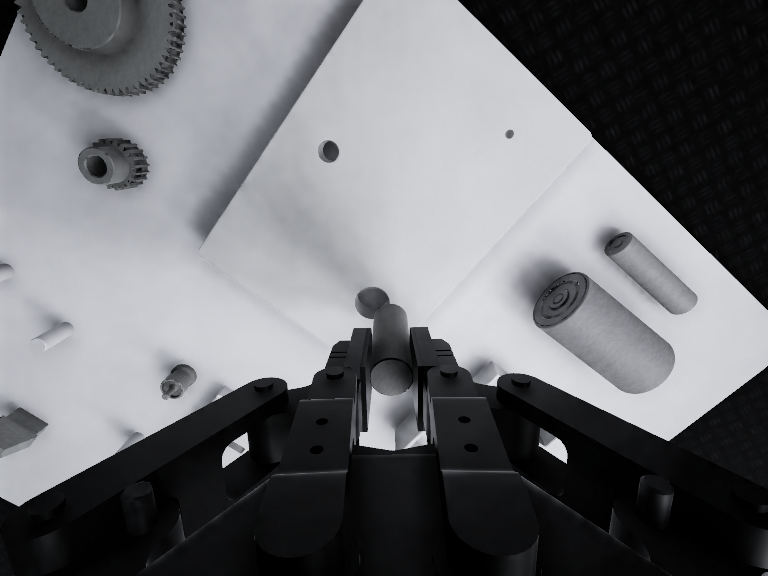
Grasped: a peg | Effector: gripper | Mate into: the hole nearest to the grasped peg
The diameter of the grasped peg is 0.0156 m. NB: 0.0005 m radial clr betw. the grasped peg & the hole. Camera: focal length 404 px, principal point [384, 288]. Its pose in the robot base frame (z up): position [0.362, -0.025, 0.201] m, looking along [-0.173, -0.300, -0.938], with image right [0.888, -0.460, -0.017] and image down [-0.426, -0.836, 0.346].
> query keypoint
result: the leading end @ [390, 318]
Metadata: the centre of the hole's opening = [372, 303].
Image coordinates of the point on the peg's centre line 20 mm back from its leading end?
[390, 339]
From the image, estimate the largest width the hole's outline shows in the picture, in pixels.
35 px
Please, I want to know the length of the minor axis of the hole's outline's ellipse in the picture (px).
32 px
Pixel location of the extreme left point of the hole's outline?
[354, 302]
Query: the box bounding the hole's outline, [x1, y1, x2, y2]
[354, 286, 389, 319]
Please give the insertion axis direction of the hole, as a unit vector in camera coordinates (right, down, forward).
[0.02, -0.35, 0.94]
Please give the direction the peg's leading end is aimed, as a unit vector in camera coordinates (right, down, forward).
[0.01, -0.35, 0.94]
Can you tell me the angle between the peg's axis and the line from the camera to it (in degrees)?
25 degrees
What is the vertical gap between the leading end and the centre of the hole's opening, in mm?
10 mm
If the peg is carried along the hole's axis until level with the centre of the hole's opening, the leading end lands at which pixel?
[390, 310]
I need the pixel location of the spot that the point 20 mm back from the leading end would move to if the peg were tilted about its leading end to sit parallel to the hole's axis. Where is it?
[390, 338]
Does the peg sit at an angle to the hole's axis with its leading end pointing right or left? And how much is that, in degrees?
0 degrees
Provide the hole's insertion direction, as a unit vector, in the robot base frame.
[0.00, 0.00, -1.00]
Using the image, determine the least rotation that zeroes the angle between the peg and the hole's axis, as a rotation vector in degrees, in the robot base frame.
[0, 0, 0]
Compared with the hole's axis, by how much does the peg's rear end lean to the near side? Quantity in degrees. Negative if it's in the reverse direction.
0
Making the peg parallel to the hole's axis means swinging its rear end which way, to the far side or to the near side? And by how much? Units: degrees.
0 degrees
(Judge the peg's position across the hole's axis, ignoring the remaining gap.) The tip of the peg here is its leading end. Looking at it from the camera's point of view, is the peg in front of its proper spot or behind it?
behind
